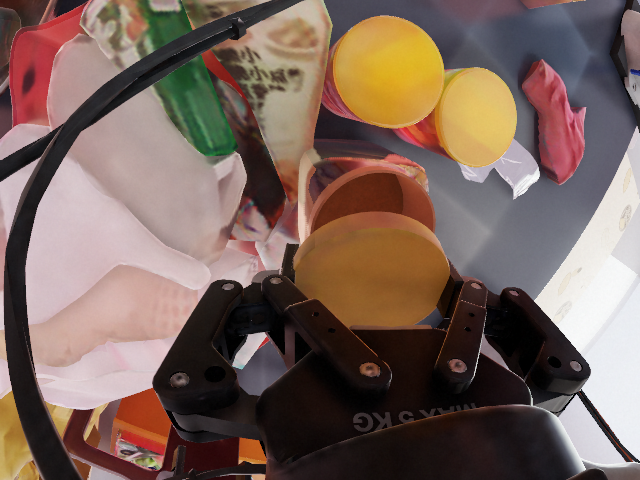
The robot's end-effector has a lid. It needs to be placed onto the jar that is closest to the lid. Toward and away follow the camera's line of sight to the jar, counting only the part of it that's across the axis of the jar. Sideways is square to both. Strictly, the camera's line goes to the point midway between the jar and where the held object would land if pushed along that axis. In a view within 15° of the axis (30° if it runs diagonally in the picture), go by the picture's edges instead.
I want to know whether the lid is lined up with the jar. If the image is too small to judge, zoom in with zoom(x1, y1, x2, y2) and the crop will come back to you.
zoom(180, 60, 510, 390)
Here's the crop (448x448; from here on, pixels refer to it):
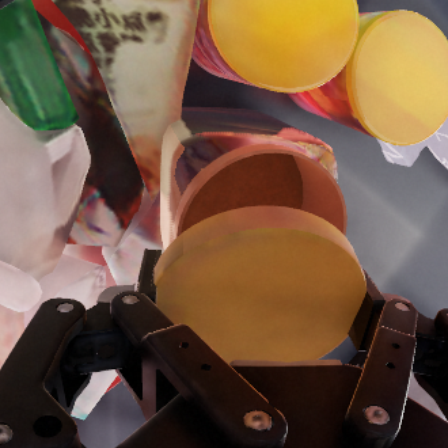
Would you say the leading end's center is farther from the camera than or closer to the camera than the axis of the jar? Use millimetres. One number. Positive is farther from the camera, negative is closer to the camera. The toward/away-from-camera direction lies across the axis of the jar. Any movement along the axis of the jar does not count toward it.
6
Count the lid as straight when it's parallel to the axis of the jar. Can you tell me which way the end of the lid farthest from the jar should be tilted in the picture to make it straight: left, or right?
Right
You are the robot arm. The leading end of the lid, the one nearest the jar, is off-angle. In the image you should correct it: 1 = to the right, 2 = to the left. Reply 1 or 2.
2
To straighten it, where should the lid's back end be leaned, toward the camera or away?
It should be leaned toward the camera.
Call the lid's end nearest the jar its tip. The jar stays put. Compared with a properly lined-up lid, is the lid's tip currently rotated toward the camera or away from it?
The tip is rotated 6° toward the camera.
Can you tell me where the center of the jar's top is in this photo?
(266,238)
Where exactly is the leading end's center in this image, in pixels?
(256,295)
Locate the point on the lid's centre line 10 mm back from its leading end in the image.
(259,315)
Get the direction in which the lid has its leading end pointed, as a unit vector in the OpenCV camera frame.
[0.01, -0.62, 0.78]
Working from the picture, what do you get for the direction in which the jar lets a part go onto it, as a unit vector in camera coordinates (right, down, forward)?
[-0.14, -0.44, 0.89]
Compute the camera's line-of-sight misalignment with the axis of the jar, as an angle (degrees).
32°
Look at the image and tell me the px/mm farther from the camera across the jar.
2.1
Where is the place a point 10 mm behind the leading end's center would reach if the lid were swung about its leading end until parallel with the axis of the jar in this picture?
(264,310)
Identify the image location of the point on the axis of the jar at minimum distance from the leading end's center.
(284,263)
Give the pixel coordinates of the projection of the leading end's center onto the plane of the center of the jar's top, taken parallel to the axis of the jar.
(242,267)
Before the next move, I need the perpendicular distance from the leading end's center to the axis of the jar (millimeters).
16 mm
